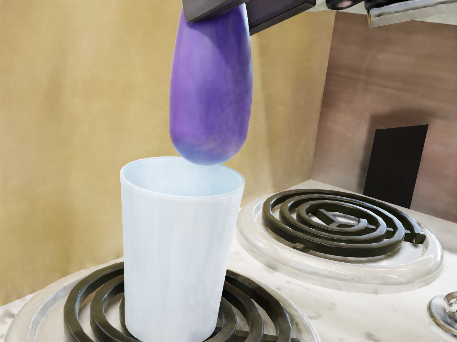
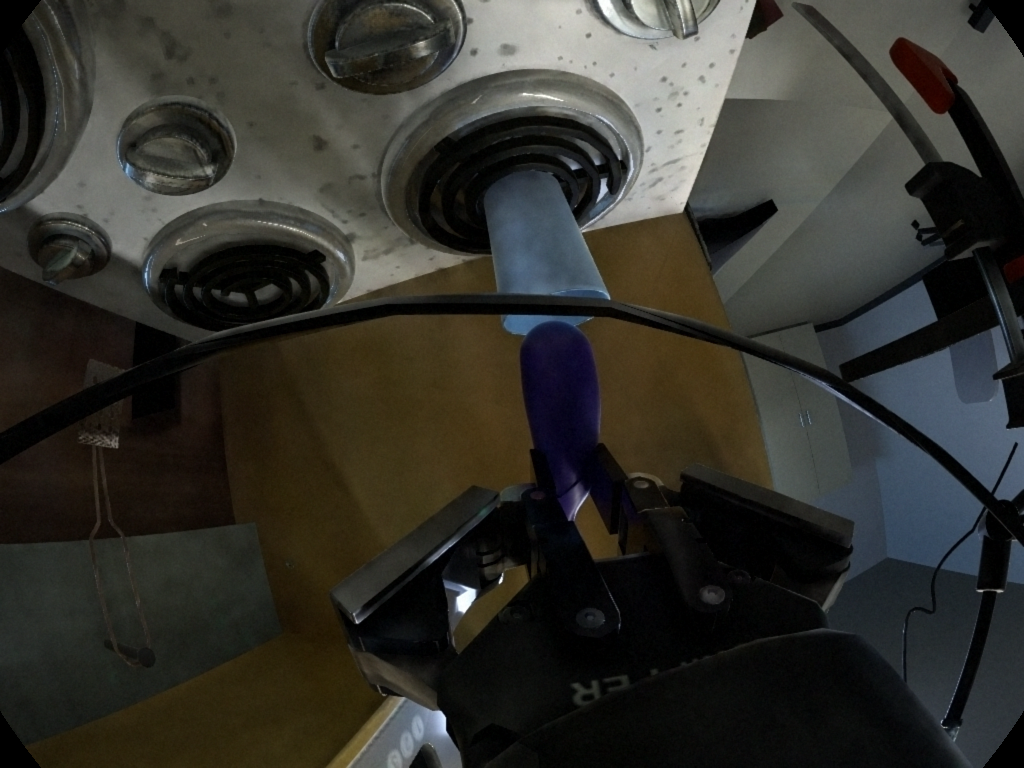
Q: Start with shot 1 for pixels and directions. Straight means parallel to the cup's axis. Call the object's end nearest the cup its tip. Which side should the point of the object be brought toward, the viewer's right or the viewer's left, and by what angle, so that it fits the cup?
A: The viewer's left, 3°
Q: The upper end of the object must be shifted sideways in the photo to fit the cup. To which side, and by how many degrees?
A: Right, 3°
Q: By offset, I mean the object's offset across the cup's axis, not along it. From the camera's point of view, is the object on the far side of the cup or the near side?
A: The near side
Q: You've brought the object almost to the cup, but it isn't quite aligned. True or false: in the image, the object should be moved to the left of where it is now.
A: True
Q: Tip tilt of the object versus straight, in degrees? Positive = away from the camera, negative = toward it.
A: -11°
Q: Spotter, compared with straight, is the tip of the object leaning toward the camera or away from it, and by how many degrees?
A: Toward the camera, 11°
